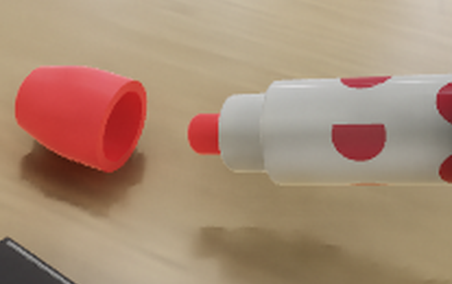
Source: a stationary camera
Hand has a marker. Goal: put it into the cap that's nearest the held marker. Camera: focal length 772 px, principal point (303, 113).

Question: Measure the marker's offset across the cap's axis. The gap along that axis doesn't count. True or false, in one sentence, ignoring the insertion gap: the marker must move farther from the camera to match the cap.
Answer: True, it must move farther from the camera.
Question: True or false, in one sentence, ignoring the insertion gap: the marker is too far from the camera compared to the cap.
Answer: False, it is not too far from the camera.
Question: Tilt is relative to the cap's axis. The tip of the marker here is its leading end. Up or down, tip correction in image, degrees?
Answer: Up 17°
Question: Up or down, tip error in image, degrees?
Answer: Down 17°
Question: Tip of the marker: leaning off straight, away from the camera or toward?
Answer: Away
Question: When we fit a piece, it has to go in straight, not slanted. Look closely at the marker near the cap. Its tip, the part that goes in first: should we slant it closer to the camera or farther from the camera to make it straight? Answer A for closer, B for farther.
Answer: A
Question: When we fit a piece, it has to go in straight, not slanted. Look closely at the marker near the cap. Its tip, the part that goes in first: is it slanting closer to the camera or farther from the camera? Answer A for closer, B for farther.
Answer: B
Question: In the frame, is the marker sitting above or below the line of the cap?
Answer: Above
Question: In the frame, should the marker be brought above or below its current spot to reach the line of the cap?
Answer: Below
